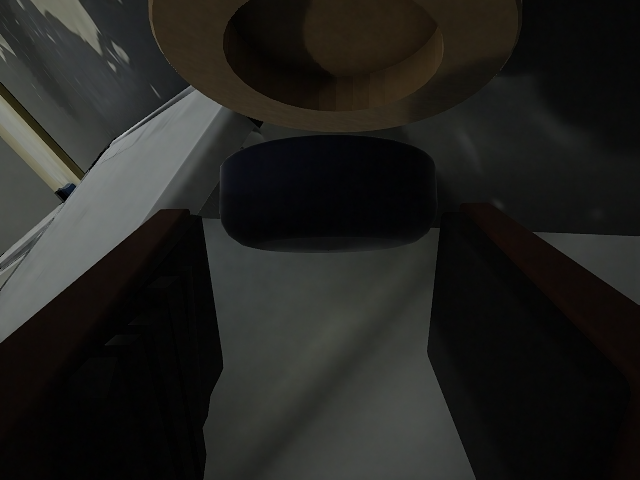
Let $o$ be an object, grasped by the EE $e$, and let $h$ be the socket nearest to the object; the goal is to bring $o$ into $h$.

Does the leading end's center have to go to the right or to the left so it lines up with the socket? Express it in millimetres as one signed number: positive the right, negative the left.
0.1
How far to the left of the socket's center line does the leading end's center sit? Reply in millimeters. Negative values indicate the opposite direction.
0.1
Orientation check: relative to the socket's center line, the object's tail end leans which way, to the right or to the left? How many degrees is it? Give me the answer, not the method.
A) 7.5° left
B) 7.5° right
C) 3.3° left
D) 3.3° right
D
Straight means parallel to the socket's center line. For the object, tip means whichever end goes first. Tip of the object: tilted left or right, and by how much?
Left by 3.3°
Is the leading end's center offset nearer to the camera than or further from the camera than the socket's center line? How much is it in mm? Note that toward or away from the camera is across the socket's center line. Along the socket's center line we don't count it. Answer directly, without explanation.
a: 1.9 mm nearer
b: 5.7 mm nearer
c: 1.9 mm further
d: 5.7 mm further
c
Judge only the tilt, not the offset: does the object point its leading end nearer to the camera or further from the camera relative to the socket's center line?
Nearer
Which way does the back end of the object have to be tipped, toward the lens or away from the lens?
Toward the lens
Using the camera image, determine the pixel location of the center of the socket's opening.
[332, 61]
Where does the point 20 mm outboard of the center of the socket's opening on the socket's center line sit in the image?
[327, 177]
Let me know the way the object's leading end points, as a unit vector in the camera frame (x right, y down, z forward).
[-0.02, -0.99, 0.12]
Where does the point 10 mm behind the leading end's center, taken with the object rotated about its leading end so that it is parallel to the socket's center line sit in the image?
[324, 231]
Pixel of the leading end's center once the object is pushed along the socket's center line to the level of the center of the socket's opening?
[331, 67]
